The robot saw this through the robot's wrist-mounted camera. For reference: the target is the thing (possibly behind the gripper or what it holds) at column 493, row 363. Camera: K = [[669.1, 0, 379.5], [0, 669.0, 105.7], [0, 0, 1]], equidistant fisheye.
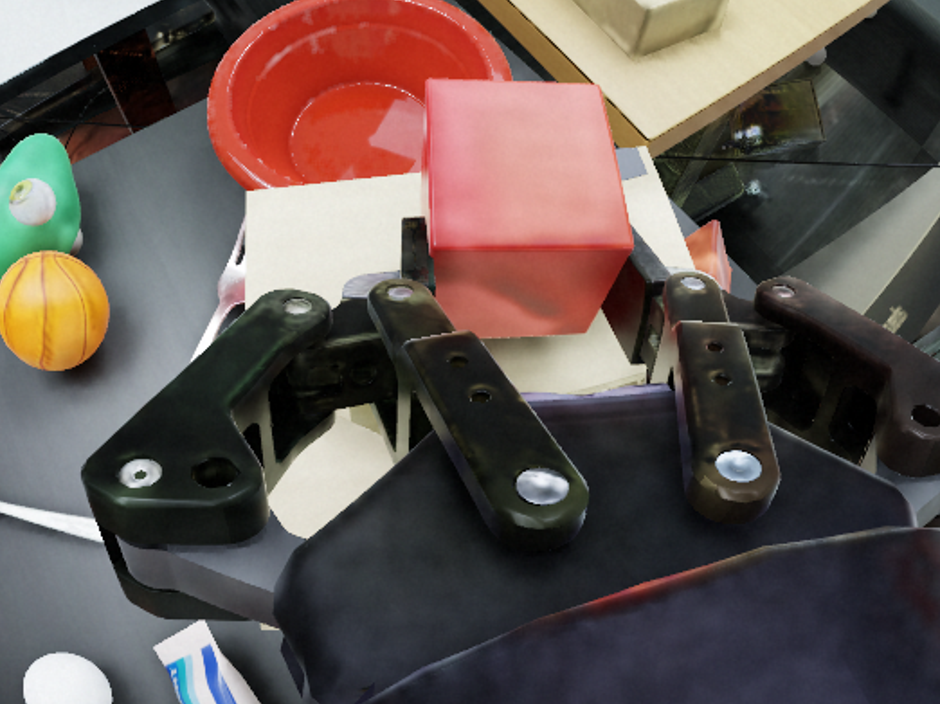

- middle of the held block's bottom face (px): (500, 261)
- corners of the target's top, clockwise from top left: (245, 190), (646, 143), (779, 533), (256, 634)
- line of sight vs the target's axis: 20 deg
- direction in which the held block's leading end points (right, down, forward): [0.05, 0.62, 0.78]
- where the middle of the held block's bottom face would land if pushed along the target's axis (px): (495, 283)
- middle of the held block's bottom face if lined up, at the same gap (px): (499, 346)
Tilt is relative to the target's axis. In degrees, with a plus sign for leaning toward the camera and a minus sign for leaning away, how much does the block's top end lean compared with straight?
+3°
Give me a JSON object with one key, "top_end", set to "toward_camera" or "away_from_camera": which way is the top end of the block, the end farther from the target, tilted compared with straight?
{"top_end": "toward_camera"}
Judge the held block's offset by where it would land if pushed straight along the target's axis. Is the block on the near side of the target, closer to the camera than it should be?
No
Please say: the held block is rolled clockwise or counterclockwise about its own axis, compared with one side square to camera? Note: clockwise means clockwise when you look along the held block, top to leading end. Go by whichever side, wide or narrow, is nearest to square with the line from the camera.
counterclockwise
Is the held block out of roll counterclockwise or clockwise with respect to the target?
clockwise
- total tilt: 3 deg
